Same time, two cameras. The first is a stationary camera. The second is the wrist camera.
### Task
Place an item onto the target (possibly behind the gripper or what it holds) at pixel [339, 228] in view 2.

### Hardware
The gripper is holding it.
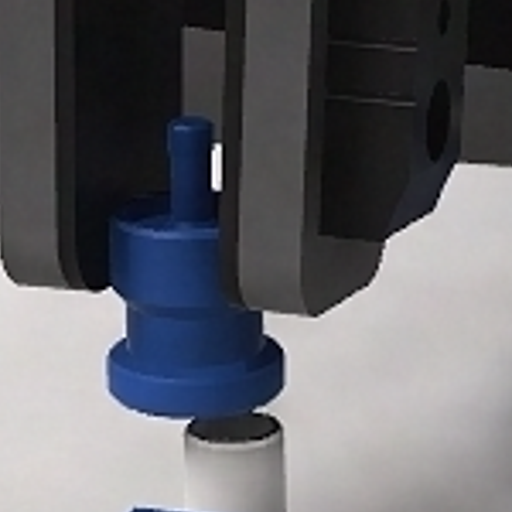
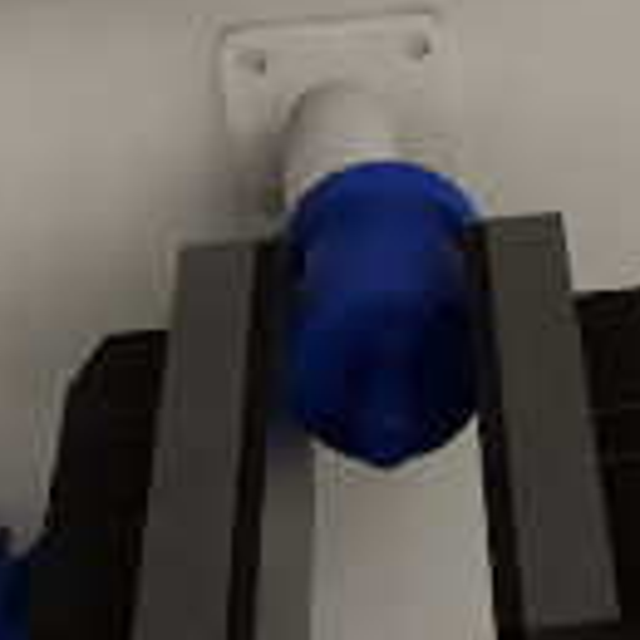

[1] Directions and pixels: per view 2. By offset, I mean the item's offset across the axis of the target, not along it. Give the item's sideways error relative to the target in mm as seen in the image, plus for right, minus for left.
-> +3.2 mm

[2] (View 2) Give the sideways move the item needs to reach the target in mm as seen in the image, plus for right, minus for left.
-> -3.2 mm

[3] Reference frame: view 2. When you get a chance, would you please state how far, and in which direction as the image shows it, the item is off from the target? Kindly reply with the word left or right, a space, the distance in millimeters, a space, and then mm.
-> right 3.2 mm
